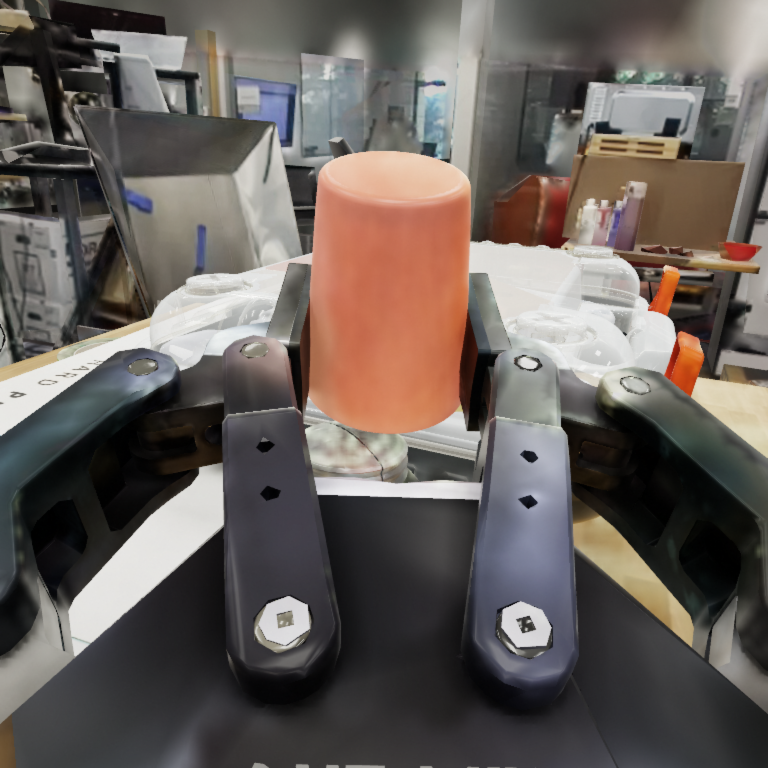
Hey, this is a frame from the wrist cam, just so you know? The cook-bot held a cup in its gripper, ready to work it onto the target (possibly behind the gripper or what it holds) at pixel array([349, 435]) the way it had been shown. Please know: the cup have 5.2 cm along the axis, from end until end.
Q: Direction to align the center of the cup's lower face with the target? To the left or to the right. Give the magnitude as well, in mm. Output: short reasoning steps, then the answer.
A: Lower end at [384, 380], target at [349, 435]
Gap along the axis ≈ 15.8 mm
Pushed straight on, it lands at [381, 436]
Its miss has a component of 32.3 px to the right
Scale that way ≈ 3.82 px/mm
Offset = 32.3 / 3.82 = 8.5 mm
Answer: Left, 8.5 mm
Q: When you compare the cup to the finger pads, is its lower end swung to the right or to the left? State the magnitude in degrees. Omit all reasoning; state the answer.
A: Right, 1°
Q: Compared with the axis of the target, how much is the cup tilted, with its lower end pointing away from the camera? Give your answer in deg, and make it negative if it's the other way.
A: 17
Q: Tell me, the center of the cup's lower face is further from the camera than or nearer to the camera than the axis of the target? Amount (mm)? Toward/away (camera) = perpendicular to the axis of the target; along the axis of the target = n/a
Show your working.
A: Lower end at [384, 380], target at [349, 435]
Gap along the axis ≈ 15.8 mm
Pushed straight on, it lands at [381, 436]
Its miss has a component of 0.4 px further from the camera
Scale that way ≈ 1.73 px/mm
Offset = 0.4 / 1.73 = 0.2 mm
Answer: Further, 0.2 mm
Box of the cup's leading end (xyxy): [303, 335, 464, 436]
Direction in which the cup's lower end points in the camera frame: [-0.04, 0.78, 0.62]
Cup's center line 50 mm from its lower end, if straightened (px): [393, 169]
